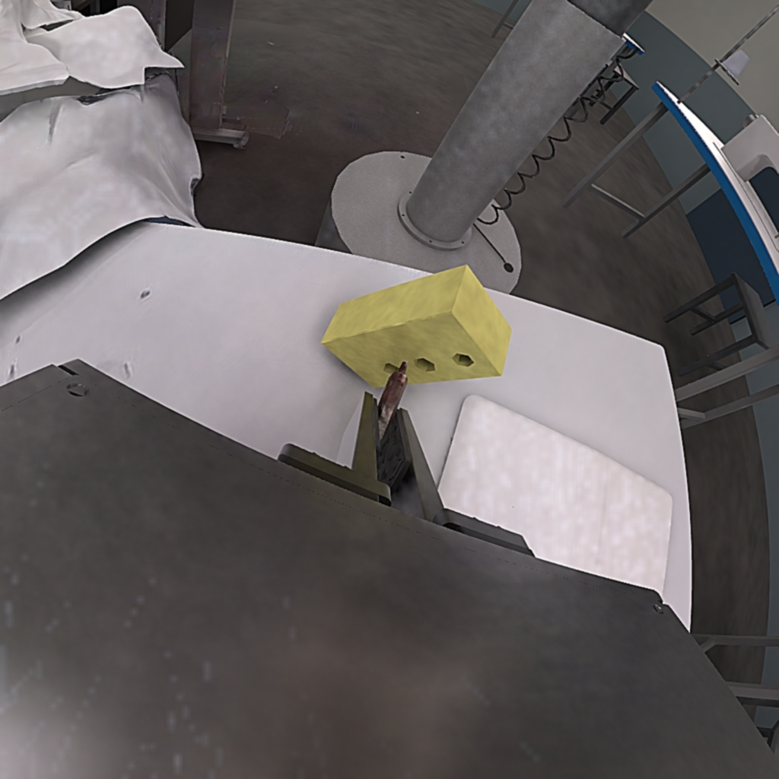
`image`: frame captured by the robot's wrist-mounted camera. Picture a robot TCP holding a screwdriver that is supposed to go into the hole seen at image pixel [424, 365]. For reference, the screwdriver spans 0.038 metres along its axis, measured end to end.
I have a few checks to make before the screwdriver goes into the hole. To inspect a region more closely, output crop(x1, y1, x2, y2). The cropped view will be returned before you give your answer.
crop(350, 320, 470, 440)
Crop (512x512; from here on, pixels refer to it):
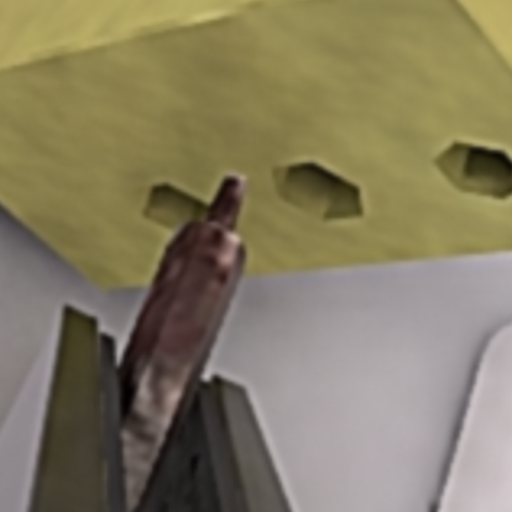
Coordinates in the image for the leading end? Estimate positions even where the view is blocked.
[237, 178]
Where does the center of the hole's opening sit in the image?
[317, 192]
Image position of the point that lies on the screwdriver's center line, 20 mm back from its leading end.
[167, 351]
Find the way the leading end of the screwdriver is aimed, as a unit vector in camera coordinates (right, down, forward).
[0.36, -0.89, 0.28]
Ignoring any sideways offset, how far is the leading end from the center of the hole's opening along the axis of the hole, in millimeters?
4.4 mm
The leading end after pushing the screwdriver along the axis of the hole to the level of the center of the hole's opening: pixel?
[249, 144]
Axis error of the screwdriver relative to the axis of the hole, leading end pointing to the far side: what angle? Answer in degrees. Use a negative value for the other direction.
-9
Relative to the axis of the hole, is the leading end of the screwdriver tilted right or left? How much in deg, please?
1° right
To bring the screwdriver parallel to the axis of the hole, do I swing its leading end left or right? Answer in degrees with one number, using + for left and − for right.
1
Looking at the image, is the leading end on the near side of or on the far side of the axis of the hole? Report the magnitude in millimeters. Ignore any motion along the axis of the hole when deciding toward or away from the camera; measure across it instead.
4.6 mm to the near side
